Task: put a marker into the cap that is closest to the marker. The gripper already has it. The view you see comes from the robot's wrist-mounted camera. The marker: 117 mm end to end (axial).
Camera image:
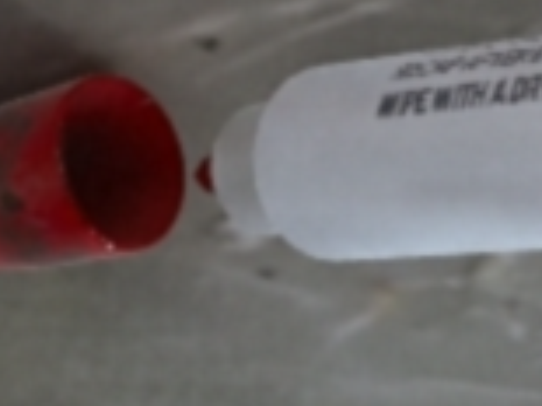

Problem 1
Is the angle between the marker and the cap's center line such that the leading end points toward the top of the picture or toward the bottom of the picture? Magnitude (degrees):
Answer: 5 degrees up

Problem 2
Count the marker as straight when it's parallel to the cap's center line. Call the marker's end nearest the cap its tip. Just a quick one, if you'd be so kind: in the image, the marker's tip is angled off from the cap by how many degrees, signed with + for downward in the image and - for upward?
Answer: -5°
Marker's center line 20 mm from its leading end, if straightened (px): [419, 121]
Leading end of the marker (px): [197, 176]

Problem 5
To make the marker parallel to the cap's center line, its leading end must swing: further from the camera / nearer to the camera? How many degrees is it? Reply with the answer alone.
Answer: 14 degrees nearer
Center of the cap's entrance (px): [123, 161]
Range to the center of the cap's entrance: 16.1 cm
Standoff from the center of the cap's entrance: 0.7 cm
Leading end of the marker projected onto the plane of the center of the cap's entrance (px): [124, 193]
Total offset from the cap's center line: 0.3 cm
